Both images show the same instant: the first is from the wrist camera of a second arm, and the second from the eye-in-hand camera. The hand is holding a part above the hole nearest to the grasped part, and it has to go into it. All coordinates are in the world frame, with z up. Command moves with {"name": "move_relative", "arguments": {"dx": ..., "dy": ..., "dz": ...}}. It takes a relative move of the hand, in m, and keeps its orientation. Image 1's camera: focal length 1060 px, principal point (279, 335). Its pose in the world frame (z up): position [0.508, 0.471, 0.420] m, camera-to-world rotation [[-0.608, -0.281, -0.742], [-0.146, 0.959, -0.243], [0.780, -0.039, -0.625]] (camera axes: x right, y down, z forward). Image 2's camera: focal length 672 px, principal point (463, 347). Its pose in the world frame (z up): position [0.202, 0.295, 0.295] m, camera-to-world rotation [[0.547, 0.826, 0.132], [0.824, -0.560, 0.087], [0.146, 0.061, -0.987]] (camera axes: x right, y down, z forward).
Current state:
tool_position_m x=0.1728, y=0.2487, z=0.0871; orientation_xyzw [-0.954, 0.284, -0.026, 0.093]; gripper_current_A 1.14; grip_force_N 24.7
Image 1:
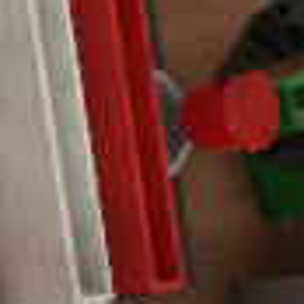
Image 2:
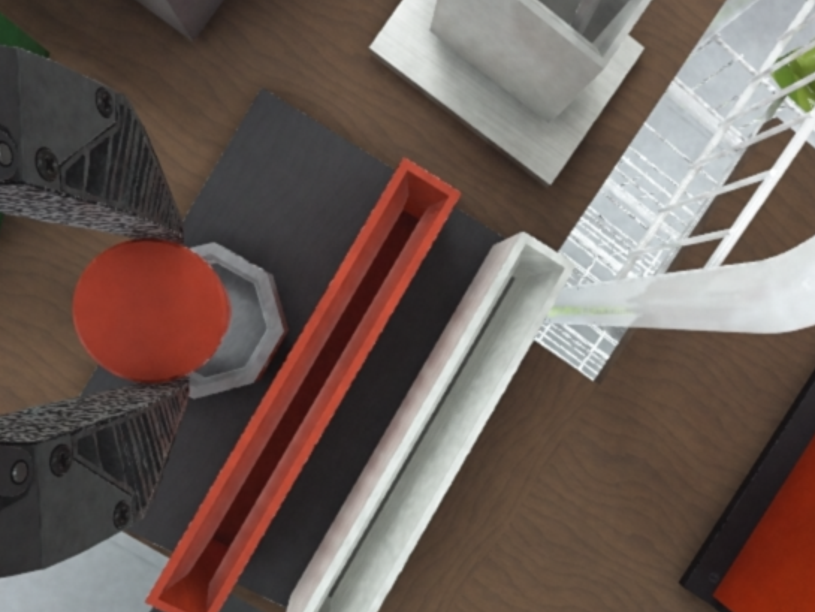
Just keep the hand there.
{"name": "move_relative", "arguments": {"dx": 0.0000, "dy": 0.0000, "dz": 0.0000}}

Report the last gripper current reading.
1.14 A
